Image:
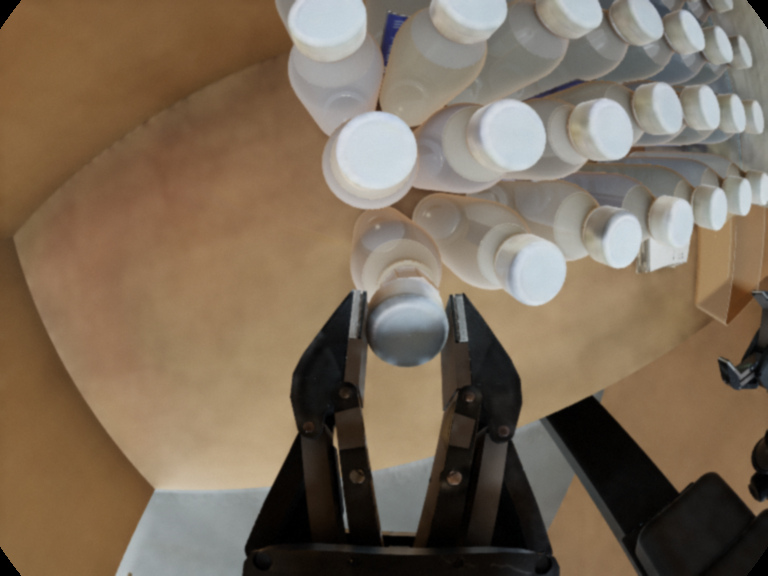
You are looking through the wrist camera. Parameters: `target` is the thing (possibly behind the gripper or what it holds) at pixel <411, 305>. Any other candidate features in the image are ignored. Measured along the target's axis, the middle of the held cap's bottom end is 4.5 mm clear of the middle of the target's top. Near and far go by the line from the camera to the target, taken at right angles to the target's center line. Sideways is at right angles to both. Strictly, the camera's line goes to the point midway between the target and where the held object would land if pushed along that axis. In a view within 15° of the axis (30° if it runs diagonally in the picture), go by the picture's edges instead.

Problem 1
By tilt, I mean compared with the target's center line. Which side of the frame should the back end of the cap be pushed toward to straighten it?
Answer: Right
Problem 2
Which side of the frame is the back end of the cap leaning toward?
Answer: Left
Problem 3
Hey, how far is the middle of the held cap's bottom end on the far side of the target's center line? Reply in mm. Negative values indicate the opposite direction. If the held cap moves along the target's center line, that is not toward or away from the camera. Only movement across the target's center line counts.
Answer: 1
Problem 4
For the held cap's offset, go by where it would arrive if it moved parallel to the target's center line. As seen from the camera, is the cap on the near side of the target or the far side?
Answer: far
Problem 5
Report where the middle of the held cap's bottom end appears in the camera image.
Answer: [405, 313]
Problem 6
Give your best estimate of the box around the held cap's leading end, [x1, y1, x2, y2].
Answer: [367, 277, 443, 346]
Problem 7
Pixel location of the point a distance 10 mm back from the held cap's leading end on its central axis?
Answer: [406, 325]
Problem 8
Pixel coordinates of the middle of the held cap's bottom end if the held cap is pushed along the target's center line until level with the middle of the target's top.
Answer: [404, 309]
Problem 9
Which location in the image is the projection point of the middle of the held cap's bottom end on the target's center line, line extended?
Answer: [412, 308]
